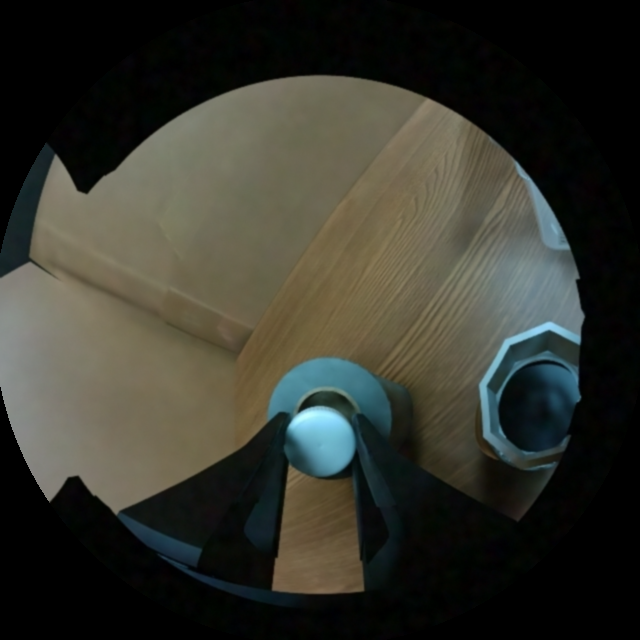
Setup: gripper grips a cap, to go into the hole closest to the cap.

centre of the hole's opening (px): [326, 420]
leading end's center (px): [320, 437]
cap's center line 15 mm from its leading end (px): [319, 445]
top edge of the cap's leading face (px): [320, 406]
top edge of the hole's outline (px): [326, 390]
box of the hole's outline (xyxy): [296, 390, 357, 450]
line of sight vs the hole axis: 15°
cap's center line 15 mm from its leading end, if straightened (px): [311, 445]
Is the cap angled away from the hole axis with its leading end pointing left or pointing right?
left
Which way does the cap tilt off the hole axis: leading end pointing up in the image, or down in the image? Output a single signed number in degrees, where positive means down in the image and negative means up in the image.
1
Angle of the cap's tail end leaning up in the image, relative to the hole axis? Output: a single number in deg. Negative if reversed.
1
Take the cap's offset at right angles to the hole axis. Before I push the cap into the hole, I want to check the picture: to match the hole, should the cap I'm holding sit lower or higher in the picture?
higher
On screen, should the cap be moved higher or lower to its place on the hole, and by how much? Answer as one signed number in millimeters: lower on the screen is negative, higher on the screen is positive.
+6.7 mm
